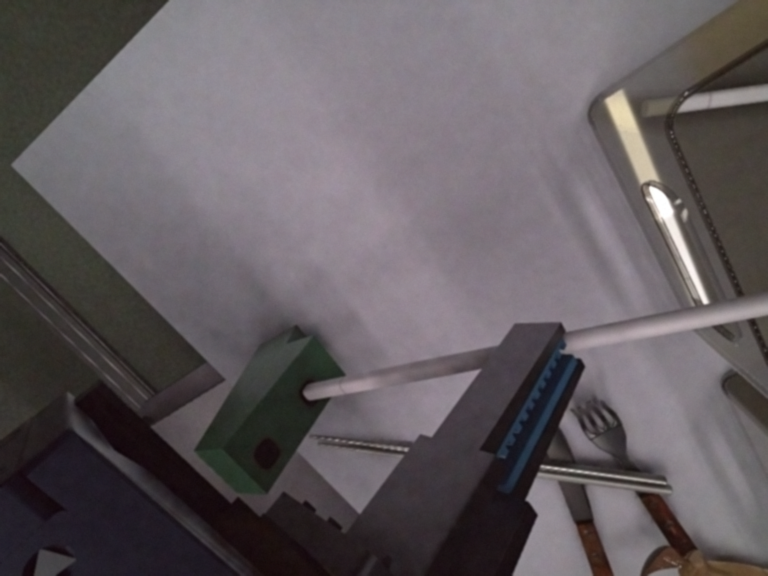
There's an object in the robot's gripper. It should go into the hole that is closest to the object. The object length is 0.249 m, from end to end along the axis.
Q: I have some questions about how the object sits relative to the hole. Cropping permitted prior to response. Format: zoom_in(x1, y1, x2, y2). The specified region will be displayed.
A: zoom_in(260, 360, 360, 460)
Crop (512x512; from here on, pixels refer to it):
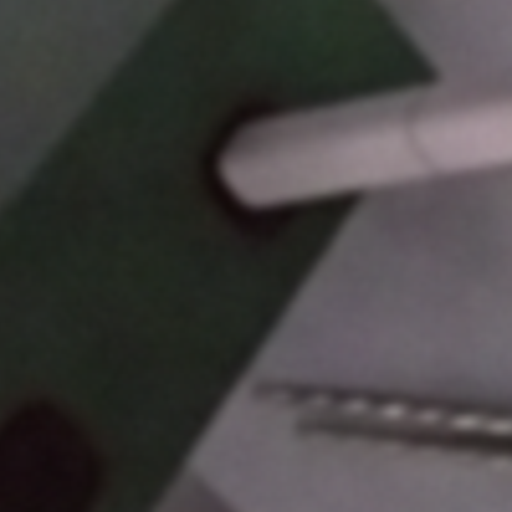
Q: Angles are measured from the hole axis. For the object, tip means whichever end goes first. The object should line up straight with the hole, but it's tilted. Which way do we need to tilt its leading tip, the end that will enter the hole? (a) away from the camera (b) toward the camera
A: a
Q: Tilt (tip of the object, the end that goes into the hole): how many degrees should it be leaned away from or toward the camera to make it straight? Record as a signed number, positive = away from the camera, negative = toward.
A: 2°
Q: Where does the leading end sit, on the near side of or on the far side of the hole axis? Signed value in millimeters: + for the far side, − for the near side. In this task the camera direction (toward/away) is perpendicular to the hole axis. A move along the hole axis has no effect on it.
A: -4
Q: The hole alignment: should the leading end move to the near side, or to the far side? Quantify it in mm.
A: far side, 4 mm
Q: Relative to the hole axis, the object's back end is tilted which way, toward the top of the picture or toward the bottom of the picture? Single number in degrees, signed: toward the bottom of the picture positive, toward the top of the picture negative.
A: 0
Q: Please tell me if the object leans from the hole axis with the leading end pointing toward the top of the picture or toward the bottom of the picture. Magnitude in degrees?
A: 0°
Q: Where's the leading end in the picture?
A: [248, 165]
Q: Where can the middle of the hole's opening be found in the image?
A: [258, 170]
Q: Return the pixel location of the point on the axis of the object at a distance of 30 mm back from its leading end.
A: [468, 123]
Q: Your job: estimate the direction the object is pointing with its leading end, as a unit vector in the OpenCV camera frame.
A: [-0.75, 0.27, 0.60]
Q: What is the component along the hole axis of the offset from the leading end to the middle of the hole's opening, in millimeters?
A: 4 mm
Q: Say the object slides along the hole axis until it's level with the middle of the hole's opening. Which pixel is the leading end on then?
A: [224, 170]
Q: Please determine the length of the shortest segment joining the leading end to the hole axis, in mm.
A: 4 mm
